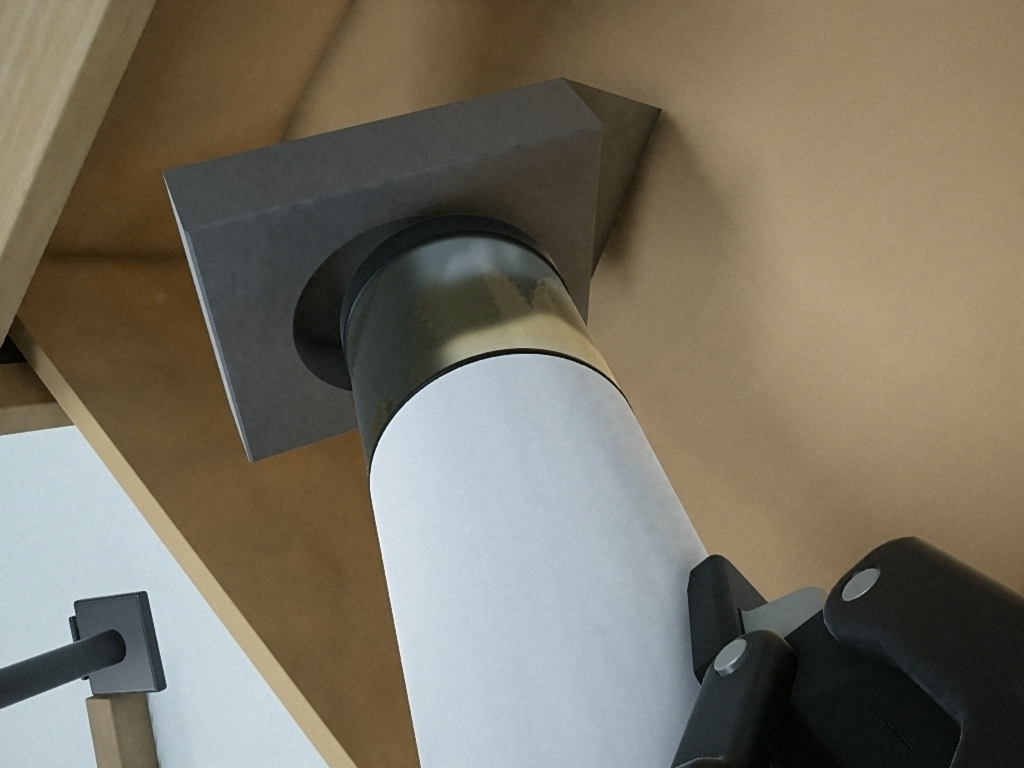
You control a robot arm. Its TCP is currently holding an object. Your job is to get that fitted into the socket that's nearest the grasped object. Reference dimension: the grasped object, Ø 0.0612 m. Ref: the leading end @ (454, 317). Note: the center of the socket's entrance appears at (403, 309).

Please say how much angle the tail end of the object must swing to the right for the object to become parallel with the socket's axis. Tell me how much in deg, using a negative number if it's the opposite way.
6

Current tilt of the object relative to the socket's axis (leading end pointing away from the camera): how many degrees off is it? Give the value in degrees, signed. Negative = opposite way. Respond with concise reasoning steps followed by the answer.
Leading end at (454, 317)
50 mm back along its center line: (490, 422)
If it were straight, that would be at (531, 449)
The difference has a component of 35.3 px nearer to the camera
At about 2.5 px/mm, that's 35.3 / 2.5 = 14.1 mm
Its tail end leans asin(14.1 / 50) = 16° that way, so its leading end points further from the camera
So: 16
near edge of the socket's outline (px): (358, 234)
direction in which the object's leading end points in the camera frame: [-0.21, -0.53, 0.82]
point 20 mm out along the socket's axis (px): (429, 357)
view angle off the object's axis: 31 deg
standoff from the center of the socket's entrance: 10.9 mm
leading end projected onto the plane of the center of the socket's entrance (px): (439, 292)
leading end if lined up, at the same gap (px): (417, 335)
